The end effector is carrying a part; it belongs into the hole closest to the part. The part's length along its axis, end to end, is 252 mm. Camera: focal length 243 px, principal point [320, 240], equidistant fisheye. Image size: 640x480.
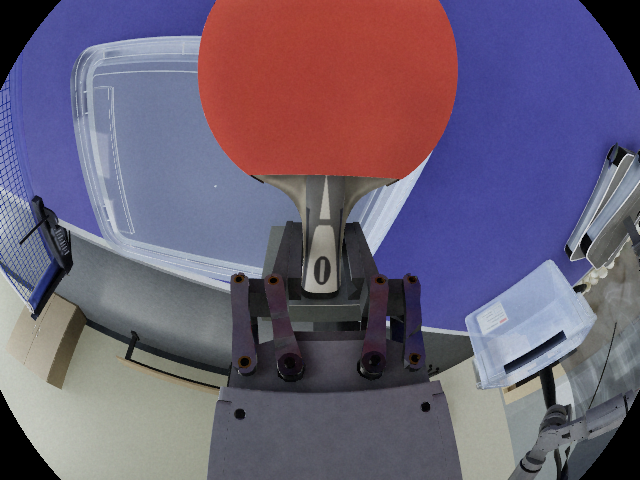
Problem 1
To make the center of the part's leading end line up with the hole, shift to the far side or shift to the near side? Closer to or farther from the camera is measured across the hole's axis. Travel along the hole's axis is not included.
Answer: Near side
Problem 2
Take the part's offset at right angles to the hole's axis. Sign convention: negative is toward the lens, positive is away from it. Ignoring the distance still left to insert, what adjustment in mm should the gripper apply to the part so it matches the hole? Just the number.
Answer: -3
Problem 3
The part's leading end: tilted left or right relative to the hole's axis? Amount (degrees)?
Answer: Left, 1 degree
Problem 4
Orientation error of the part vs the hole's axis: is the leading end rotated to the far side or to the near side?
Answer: Near side
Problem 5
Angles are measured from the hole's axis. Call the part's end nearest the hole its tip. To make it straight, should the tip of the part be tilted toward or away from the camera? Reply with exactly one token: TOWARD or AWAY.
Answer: AWAY
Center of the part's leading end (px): [320, 283]
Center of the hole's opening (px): [319, 287]
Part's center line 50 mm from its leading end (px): [323, 236]
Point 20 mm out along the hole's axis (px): [320, 273]
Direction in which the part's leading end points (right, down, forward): [-0.03, 0.81, 0.58]
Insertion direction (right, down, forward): [-0.02, 0.74, 0.68]
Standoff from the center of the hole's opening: 2 mm
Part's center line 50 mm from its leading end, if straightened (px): [322, 241]
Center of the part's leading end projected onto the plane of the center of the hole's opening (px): [320, 285]
